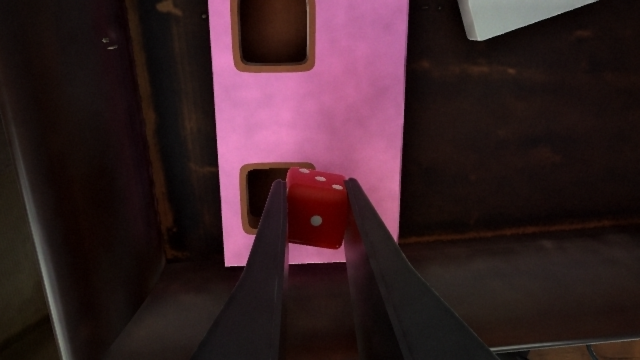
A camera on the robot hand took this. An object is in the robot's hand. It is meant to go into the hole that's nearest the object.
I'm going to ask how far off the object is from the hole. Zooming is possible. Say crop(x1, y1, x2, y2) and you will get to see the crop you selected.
crop(190, 70, 410, 290)
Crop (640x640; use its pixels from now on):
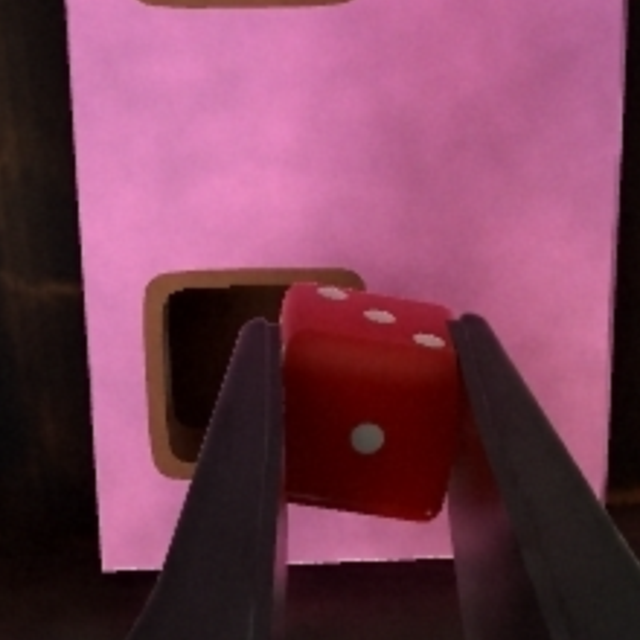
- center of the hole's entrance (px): [258, 375]
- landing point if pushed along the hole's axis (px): [349, 329]
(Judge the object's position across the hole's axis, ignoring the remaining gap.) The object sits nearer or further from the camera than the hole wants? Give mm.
Nearer, 4 mm.
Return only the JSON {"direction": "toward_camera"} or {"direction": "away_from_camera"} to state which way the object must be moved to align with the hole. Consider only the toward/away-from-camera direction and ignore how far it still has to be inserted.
{"direction": "away_from_camera"}
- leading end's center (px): [356, 365]
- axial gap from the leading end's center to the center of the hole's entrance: 10 mm
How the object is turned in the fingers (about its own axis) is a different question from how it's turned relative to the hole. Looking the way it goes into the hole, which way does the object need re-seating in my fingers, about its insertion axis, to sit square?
Counterclockwise
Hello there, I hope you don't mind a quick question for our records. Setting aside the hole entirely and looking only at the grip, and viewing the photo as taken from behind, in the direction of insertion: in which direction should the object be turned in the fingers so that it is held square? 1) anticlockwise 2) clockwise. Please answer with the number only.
1
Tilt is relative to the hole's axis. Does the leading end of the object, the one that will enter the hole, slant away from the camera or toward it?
toward
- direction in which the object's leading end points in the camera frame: [-0.07, -0.35, 0.93]
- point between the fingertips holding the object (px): [352, 339]
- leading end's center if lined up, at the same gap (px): [258, 414]
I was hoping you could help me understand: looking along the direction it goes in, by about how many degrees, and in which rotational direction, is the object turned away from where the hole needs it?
11° clockwise
